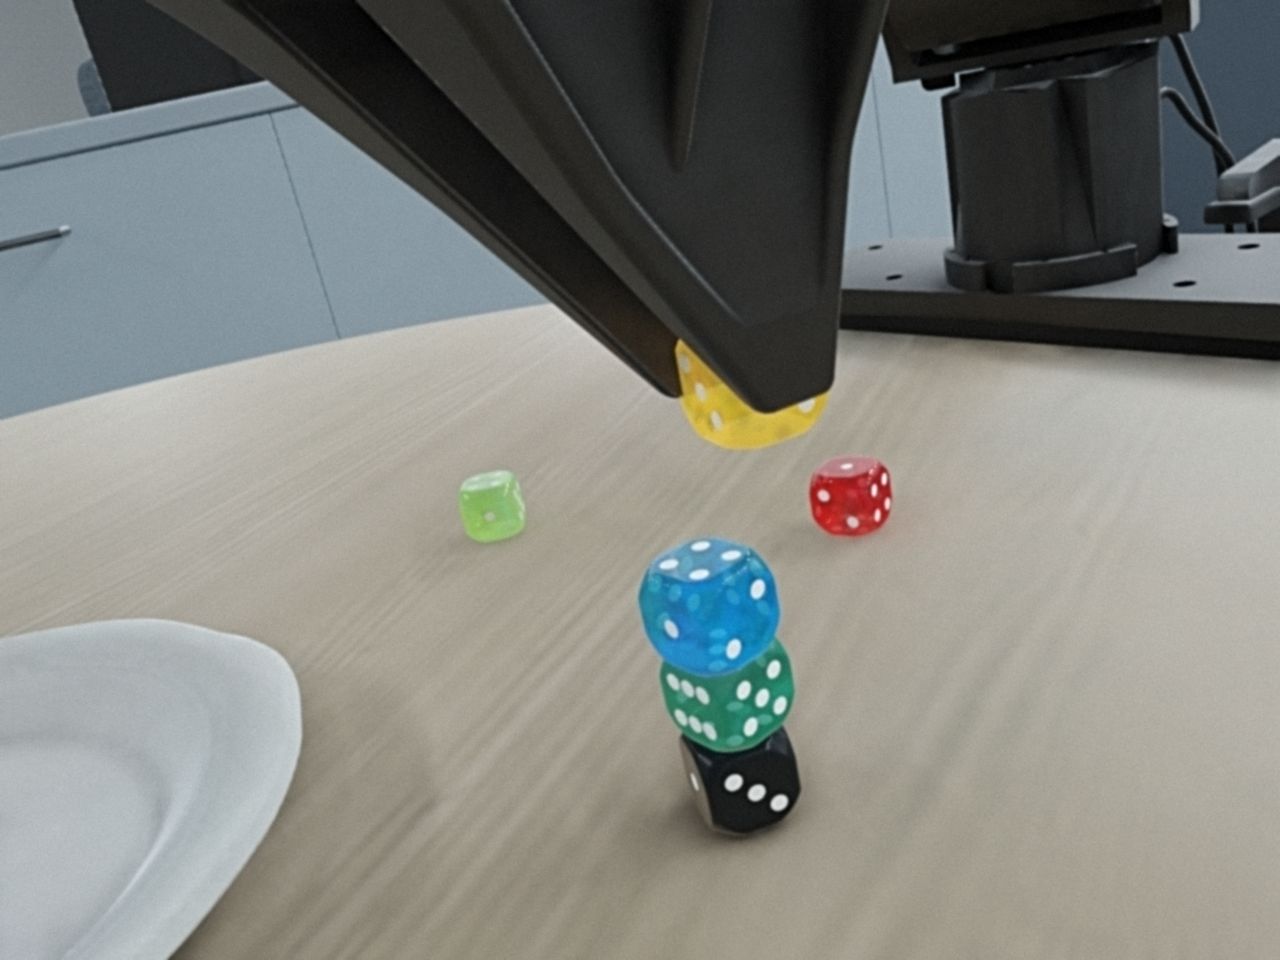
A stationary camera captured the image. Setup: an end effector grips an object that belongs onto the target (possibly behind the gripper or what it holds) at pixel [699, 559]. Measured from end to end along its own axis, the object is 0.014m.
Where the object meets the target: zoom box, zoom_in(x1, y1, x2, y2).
zoom_in(570, 270, 1030, 730)
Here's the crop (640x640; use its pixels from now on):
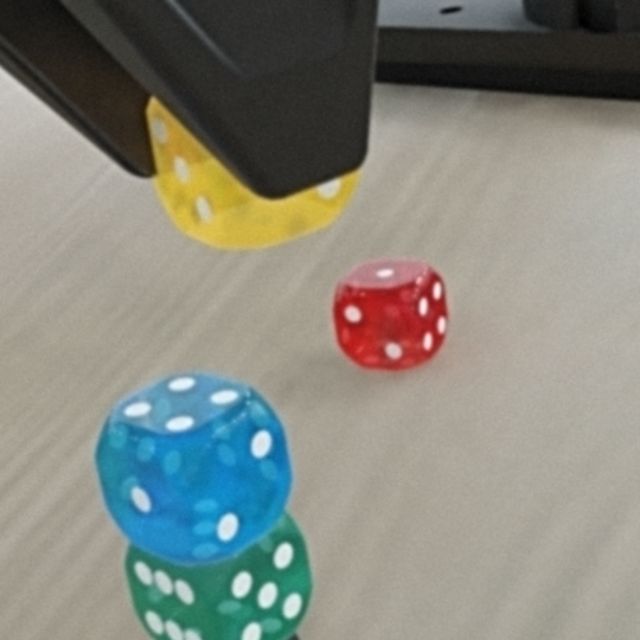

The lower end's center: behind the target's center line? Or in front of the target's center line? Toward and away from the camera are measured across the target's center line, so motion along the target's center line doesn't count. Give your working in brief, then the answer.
Lower end at [262, 221], target at [180, 402]
Gap along the axis ≈ 17.9 mm
Pushed straight on, it lands at [293, 400]
Its miss has a component of 17.6 px toward the viewer
Scale that way ≈ 4.68 px/mm
Offset = 17.6 / 4.68 = 3.8 mm
Final answer: In front

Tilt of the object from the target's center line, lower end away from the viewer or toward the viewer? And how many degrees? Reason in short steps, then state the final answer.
Lower end at [262, 221]
10 mm back along its center line: [246, 113]
If it were straight, that would be at [244, 113]
The difference has a component of 0.1 px toward the viewer
At about 3.15 px/mm, that's 0.1 / 3.15 = 0.0 mm
Its rear end leans asin(0.0 / 10) = 0° that way
Final answer: 0°

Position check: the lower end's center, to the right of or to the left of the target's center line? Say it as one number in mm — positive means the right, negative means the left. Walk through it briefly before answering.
Lower end at [262, 221], target at [180, 402]
Gap along the axis ≈ 17.9 mm
Pushed straight on, it lands at [293, 400]
Its miss has a component of 111.1 px to the right
Scale that way ≈ 10.64 px/mm
Offset = 111.1 / 10.64 = 10.4 mm
Final answer: 10.4
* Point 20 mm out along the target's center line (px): [141, 208]
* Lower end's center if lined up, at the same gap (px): [145, 229]
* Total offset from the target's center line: 11.1 mm
